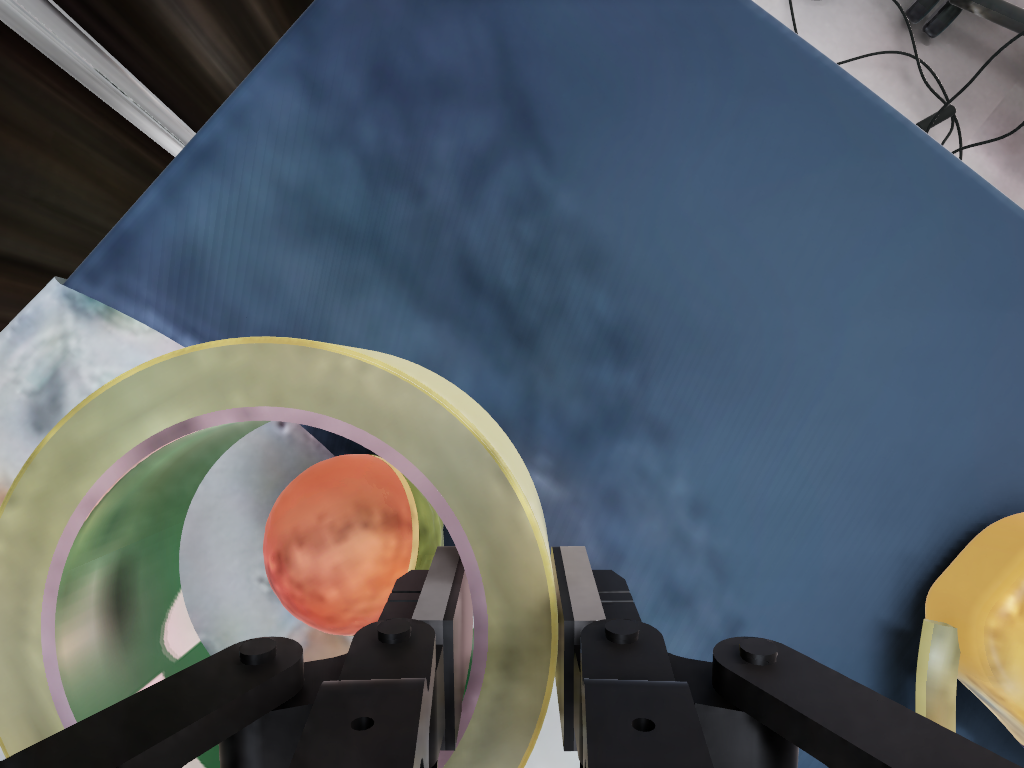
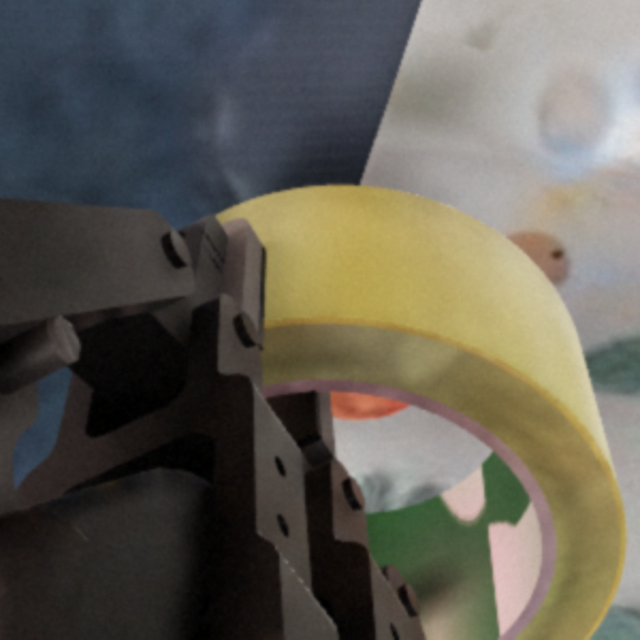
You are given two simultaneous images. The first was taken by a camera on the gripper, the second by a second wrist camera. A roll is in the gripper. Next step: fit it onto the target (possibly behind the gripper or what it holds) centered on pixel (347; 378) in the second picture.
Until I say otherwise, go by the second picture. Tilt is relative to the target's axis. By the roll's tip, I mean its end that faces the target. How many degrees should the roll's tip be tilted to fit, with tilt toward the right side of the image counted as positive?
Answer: 4°
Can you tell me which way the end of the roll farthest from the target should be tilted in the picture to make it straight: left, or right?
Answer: Left
